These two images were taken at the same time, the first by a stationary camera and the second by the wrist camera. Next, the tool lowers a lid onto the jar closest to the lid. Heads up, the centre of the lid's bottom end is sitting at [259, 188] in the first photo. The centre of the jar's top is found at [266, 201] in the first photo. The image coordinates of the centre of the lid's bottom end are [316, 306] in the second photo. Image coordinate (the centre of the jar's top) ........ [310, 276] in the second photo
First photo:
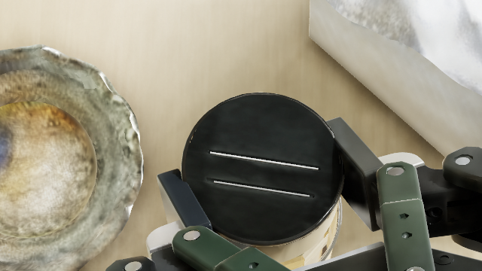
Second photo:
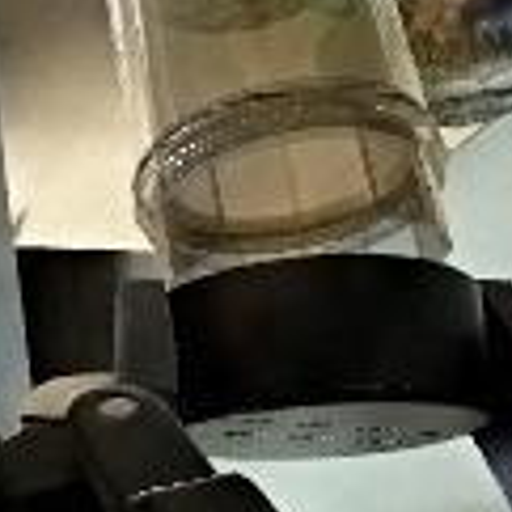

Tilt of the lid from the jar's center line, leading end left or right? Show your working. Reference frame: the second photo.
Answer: Leading end at [316, 306]
10 mm back along its center line: [321, 371]
If it were straight, that would be at [328, 369]
The difference has a component of 7.8 px left
At about 6.71 px/mm, that's 7.8 / 6.71 = 1.2 mm
Its back end leans asin(1.2 / 10) = 7° that way, so its leading end points right
So: right
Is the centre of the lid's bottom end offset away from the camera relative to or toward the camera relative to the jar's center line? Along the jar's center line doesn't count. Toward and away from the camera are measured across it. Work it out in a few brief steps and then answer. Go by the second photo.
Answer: The second photo: leading end at [316, 306], jar at [310, 276]
The first photo: leading end at [259, 188], jar at [266, 201]
Let g be the gap along the axis, d the offset away from the second photo's camera, and s the offset to the right in the second photo
s ≈ 0.0 mm
In the second photo it looks 4.6 mm out along the axis: 0.94 g + 0.35 d = 4.6
In the first photo it looks 4.1 mm out along the axis: 0.23 g + 0.82 d - 0.52 s = 4.1
Solving: g = 3.4 mm, d = 4.1 mm
So: away
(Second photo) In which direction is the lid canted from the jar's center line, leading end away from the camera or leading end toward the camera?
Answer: toward
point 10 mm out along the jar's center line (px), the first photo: [266, 194]
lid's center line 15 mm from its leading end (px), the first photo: [262, 172]
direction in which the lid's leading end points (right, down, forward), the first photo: [-0.05, 0.37, 0.93]
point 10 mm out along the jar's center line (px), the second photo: [323, 339]
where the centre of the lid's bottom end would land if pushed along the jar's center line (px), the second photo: [312, 285]
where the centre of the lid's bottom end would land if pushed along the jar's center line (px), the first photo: [259, 191]
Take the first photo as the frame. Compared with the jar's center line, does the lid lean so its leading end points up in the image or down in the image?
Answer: down
